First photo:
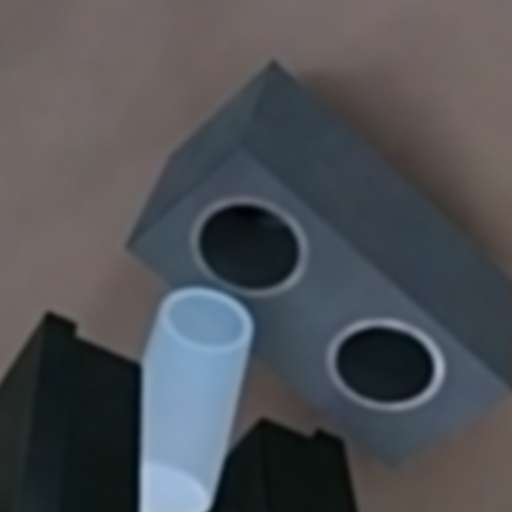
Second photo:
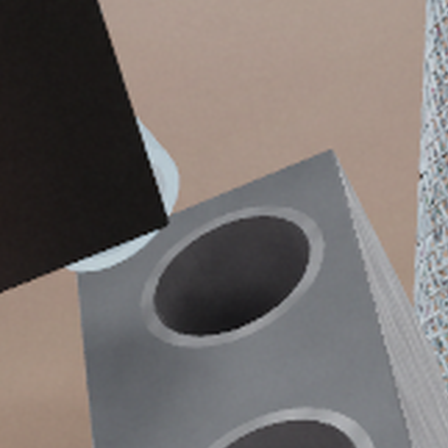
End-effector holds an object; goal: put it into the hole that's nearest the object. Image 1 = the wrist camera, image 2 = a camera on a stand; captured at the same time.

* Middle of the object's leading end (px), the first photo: (205, 321)
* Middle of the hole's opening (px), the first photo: (248, 248)
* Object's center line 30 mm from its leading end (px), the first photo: (161, 479)
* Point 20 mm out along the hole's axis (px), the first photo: (224, 321)
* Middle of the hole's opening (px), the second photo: (231, 274)
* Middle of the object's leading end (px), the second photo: (112, 208)
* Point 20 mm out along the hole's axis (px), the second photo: (151, 131)
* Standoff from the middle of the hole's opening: 13.7 mm
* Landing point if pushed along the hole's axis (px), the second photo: (168, 303)
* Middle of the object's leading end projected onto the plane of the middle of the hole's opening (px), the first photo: (223, 272)
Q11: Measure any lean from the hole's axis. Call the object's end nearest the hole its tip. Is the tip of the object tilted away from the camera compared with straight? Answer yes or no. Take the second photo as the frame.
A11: yes
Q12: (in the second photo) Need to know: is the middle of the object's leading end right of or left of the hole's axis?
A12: Left
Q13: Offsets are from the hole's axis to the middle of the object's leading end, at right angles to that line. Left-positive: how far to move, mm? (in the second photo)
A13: -7.1 mm
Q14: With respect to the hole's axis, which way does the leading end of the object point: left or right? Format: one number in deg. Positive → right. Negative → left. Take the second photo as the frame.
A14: +9
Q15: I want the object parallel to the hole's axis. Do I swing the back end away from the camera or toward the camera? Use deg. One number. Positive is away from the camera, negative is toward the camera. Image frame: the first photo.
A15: -10
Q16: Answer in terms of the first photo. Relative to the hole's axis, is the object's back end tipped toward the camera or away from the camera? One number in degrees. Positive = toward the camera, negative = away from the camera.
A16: -10
